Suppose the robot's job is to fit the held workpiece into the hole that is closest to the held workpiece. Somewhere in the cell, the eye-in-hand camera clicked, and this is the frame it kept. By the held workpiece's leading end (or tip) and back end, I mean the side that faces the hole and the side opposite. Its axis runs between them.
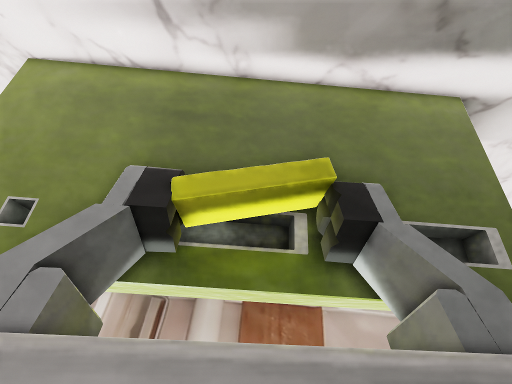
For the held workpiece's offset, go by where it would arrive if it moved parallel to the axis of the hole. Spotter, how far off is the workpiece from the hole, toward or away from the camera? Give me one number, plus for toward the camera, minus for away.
-2.9 mm
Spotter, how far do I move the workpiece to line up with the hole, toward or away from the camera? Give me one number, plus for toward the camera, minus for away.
+2.9 mm
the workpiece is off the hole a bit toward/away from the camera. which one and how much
away, 2.9 mm
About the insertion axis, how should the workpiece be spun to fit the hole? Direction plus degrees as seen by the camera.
CW 14°
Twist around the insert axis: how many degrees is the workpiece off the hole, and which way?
14°, counterclockwise
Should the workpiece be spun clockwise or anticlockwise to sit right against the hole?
clockwise
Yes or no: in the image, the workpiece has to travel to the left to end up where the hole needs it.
Yes
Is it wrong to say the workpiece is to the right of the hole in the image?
No
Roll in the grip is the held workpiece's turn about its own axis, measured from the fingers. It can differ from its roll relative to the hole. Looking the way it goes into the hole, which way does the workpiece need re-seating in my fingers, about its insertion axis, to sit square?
Clockwise
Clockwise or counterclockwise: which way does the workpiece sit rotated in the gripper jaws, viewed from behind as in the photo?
Counterclockwise
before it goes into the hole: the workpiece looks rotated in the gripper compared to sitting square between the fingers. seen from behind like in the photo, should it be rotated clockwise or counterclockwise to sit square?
clockwise
